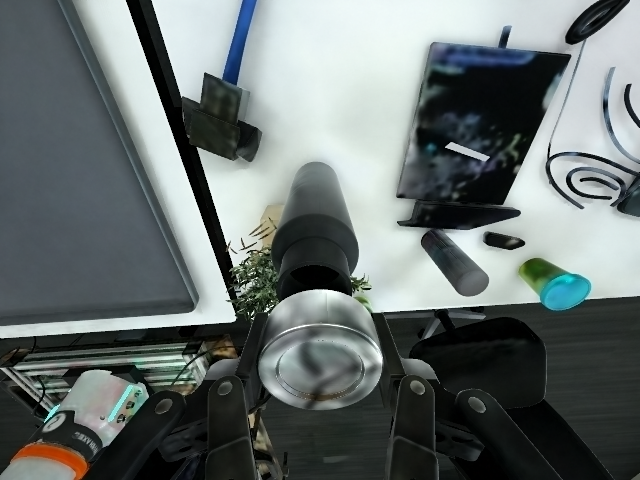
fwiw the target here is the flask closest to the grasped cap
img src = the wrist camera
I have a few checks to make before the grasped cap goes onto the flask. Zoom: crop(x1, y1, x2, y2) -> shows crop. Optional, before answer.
crop(210, 250, 390, 430)
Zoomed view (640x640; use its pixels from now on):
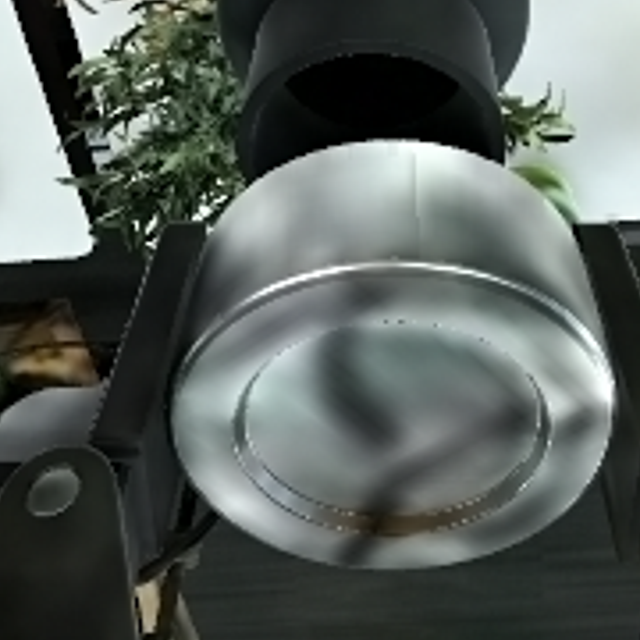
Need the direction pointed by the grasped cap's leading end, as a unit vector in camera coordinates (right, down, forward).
[-0.01, -0.42, 0.91]
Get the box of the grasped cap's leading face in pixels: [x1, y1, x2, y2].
[197, 137, 583, 425]
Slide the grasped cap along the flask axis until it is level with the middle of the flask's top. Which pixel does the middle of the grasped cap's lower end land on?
[389, 154]
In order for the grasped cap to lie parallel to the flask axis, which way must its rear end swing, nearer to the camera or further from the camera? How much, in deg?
further, 3°
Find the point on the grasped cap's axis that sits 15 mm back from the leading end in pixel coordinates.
[391, 383]
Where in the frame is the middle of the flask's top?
[371, 153]
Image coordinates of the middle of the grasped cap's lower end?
[390, 295]
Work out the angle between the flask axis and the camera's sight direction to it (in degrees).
41°
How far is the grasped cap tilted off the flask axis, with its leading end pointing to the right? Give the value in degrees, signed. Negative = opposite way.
0
